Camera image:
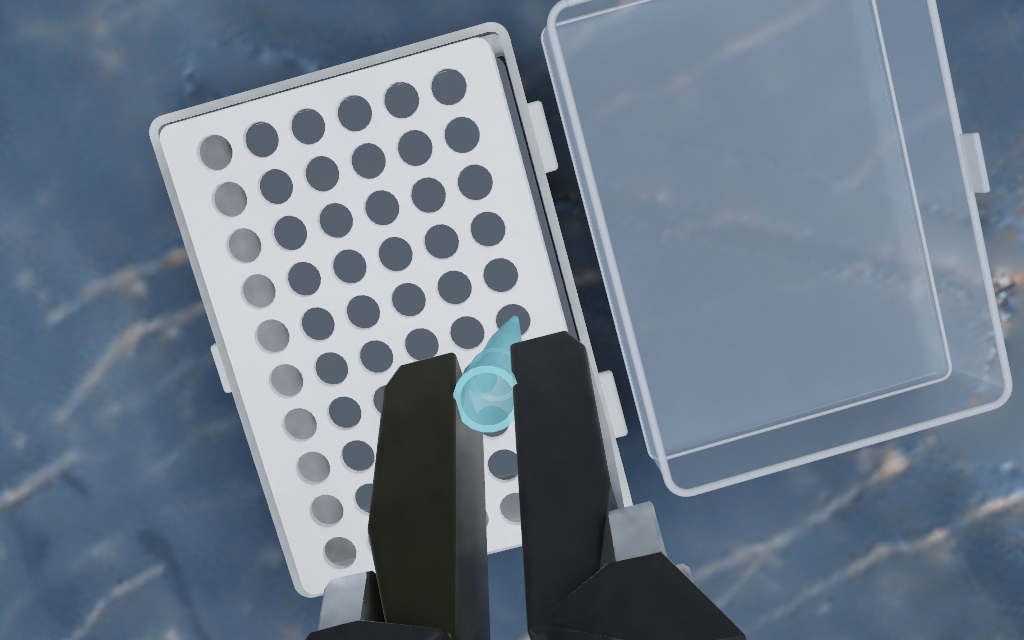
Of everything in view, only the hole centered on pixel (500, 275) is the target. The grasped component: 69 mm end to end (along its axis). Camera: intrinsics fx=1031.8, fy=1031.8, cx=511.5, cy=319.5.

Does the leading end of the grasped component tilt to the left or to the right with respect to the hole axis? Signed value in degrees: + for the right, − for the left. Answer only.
+1
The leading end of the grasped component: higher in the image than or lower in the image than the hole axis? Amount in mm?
Lower, 6.6 mm
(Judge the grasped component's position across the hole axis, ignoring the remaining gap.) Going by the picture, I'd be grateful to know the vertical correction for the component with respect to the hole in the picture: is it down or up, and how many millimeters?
Up, 6.6 mm
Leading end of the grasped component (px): (514, 319)
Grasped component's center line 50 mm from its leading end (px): (496, 369)
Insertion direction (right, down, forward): [0.03, -0.16, 0.99]
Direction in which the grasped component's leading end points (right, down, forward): [0.06, -0.15, 0.99]
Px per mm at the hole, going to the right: 4.6
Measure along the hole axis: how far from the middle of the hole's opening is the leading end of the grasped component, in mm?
Unclear when looking along the axis: about 16 to 40 mm. A look from the side would settle it.
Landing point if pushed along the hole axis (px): (517, 305)
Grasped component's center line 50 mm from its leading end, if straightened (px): (505, 372)
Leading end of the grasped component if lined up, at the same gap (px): (496, 287)
